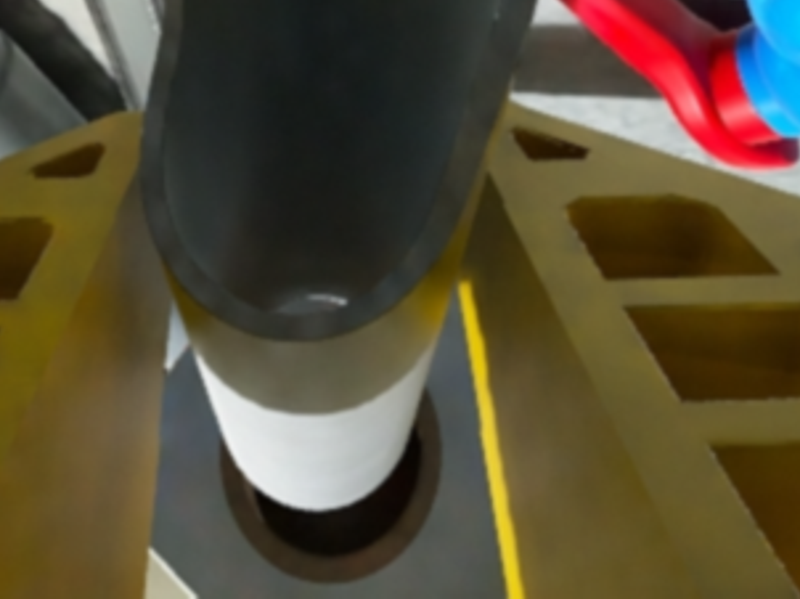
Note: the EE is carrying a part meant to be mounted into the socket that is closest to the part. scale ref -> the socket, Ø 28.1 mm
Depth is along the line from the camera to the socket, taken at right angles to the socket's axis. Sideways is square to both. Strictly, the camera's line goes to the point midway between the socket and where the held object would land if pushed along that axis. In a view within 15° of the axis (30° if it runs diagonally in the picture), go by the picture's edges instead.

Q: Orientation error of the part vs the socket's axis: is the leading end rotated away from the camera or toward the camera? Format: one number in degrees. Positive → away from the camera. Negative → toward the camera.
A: 6.5
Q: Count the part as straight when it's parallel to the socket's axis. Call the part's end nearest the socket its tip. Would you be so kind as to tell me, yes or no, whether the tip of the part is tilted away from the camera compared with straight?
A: Yes
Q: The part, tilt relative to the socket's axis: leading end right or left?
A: Left
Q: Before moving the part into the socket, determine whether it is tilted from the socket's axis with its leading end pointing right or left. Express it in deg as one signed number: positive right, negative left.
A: -4.6
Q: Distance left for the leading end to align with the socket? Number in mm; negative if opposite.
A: 1
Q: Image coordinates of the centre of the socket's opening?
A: x=329, y=443
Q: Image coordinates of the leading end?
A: x=315, y=390
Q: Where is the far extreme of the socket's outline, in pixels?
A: x=295, y=353
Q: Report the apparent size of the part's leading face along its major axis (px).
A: 223 px
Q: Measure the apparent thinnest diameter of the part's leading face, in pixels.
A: 196 px
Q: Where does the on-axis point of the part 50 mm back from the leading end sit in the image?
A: x=312, y=264
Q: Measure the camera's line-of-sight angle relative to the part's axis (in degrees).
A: 12.7 deg
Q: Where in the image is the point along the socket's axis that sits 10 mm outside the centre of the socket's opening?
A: x=321, y=423
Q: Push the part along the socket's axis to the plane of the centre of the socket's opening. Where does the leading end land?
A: x=332, y=436
